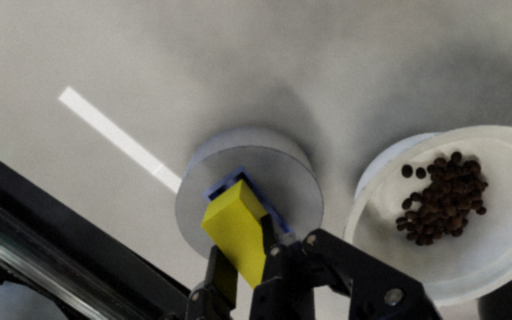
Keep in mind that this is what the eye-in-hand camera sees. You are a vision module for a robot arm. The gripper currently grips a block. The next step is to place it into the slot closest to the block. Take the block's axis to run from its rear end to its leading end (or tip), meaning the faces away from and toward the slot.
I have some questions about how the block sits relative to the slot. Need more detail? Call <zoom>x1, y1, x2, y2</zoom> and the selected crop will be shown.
<zoom>140, 120, 310, 290</zoom>
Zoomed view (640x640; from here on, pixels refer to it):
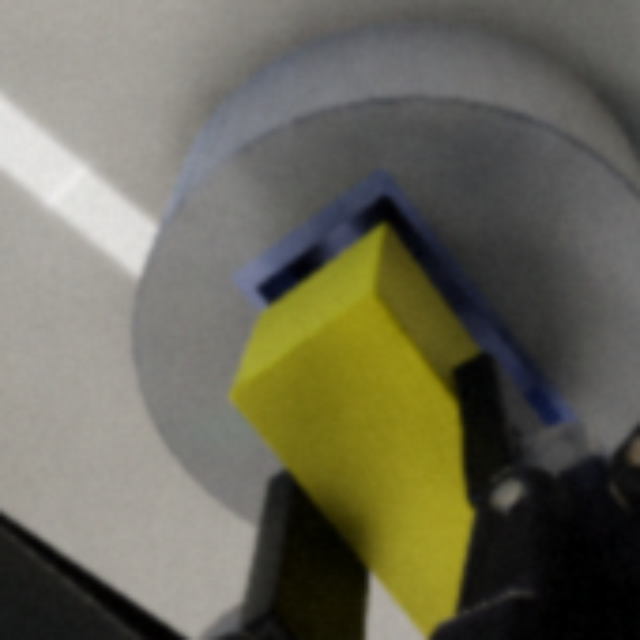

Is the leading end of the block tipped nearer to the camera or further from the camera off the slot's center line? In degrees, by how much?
Further, 7°

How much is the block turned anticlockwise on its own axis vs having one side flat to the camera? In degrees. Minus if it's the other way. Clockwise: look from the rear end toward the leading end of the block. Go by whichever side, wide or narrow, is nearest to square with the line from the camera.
35

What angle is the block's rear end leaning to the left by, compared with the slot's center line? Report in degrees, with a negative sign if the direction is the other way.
1

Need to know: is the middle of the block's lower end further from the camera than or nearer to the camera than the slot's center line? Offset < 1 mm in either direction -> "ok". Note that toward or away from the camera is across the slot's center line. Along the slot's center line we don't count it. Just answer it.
ok
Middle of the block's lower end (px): [414, 390]
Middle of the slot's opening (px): [414, 356]
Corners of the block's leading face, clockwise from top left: [251, 306], [388, 221], [569, 471], [438, 544]
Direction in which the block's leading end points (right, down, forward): [-0.01, -0.31, 0.95]
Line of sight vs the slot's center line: 35°
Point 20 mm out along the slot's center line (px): [415, 422]
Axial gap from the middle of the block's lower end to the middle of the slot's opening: 1.04 cm
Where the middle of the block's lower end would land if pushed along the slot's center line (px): [413, 356]
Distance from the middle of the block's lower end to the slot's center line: 0.02 cm
